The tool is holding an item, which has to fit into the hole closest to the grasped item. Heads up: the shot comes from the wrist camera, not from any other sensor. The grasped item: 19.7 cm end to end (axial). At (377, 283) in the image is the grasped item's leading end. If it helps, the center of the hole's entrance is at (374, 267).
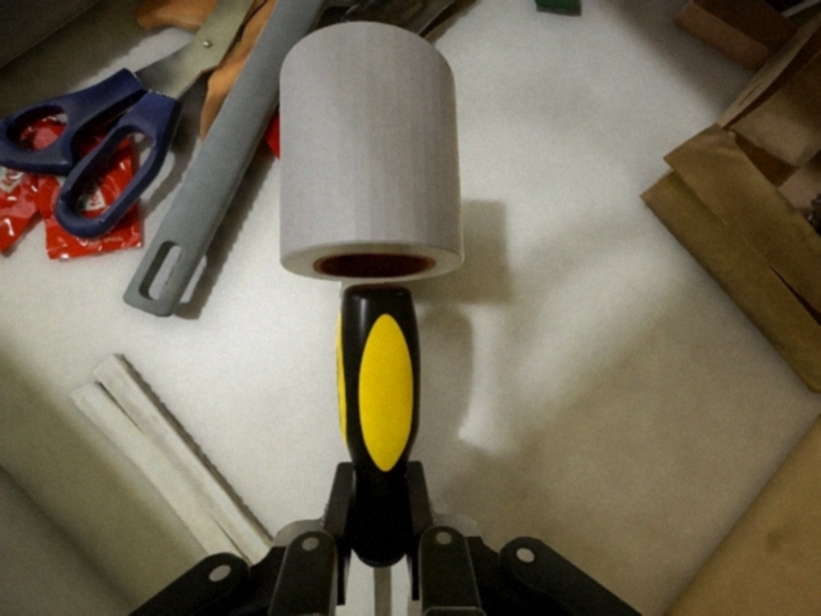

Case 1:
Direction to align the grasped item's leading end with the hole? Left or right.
Left
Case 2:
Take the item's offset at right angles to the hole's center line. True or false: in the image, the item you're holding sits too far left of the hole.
False
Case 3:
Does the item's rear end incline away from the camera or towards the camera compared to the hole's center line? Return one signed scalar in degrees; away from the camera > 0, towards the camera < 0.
15
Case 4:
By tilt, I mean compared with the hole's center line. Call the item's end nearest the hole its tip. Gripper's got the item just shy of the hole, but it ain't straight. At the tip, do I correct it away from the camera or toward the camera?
Away
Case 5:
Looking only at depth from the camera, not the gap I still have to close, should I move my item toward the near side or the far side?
Toward the near side.
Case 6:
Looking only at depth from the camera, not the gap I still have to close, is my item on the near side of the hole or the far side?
It's on the far side.
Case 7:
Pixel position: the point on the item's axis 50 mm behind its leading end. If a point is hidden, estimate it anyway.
(379, 429)
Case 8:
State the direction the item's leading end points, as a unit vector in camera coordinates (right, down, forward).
[0.00, -0.99, -0.17]
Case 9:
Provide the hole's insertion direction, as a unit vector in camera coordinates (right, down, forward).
[-0.03, -0.99, 0.10]
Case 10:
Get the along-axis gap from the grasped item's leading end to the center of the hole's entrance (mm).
3.5 mm
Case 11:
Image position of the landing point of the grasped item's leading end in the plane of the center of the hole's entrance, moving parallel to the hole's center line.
(376, 273)
